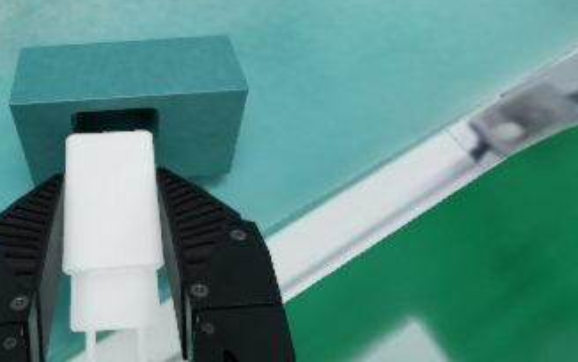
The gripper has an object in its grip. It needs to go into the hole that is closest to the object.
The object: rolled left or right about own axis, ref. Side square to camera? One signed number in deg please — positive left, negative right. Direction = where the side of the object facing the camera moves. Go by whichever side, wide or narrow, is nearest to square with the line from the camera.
1

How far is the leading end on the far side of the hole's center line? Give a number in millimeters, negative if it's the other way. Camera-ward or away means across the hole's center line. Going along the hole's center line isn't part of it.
3

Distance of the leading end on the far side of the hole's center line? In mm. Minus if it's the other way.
3

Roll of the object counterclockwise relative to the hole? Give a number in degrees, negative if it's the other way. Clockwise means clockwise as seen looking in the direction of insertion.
-1

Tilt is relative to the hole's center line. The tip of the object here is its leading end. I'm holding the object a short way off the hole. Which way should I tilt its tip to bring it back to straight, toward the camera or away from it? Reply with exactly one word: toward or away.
away

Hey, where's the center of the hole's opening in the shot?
(115,128)

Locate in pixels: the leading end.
(109,140)

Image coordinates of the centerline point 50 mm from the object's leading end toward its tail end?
(113,264)

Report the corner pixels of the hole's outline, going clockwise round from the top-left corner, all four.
(69,112), (159,106), (158,142), (75,148)

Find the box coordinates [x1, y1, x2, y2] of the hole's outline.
[69, 106, 159, 148]

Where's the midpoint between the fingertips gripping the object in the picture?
(111,199)

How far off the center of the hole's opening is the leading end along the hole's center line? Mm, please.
4 mm

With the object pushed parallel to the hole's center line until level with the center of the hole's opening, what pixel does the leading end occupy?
(109,132)

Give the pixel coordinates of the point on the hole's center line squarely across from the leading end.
(116,136)
